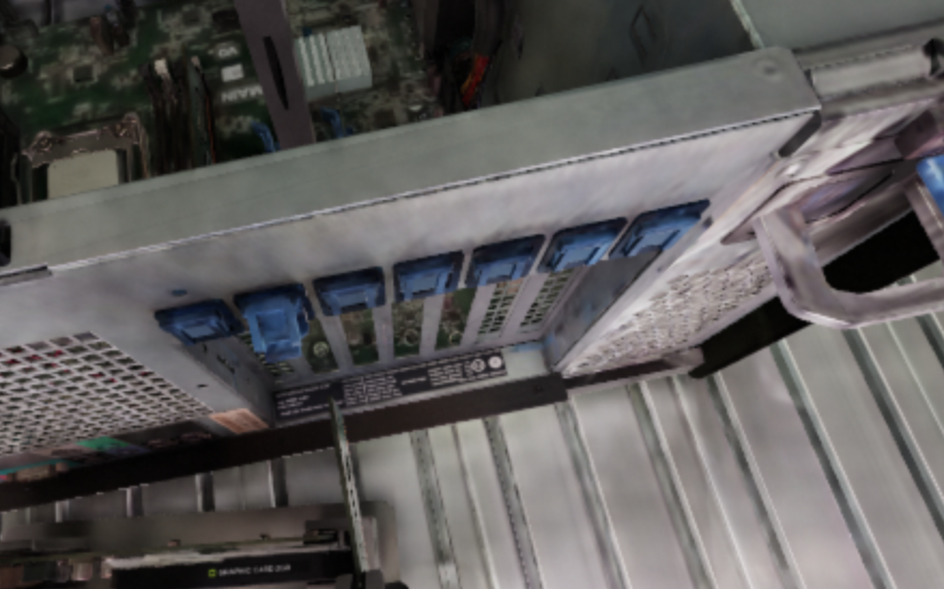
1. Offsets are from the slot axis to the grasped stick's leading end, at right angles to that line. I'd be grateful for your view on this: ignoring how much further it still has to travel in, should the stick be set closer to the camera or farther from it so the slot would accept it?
closer
